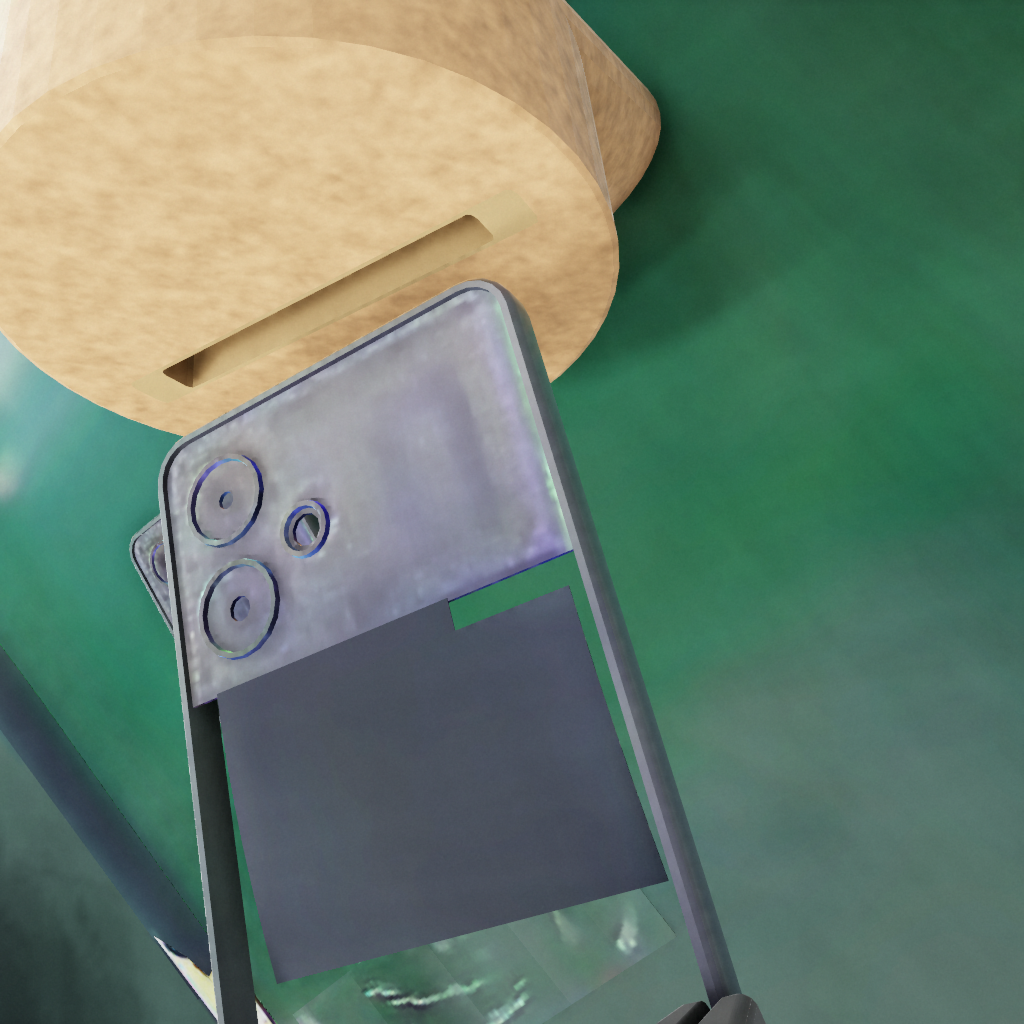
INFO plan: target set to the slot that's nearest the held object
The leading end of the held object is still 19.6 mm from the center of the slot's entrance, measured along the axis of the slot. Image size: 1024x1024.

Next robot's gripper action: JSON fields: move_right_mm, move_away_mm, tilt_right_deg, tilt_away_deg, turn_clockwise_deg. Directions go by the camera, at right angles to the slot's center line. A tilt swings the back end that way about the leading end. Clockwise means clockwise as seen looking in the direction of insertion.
{"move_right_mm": -0.9, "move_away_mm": 9.1, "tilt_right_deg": -9, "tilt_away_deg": 0, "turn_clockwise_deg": -3}
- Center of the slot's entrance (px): [315, 310]
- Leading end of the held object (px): [321, 369]
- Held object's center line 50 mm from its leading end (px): [379, 636]
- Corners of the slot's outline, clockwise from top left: [159, 372], [471, 212], [496, 238], [191, 388]
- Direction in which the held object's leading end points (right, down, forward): [-0.26, -0.90, 0.36]
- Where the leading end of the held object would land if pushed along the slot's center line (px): [319, 280]
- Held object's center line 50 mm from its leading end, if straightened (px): [329, 642]
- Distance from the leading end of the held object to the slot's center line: 0.92 cm
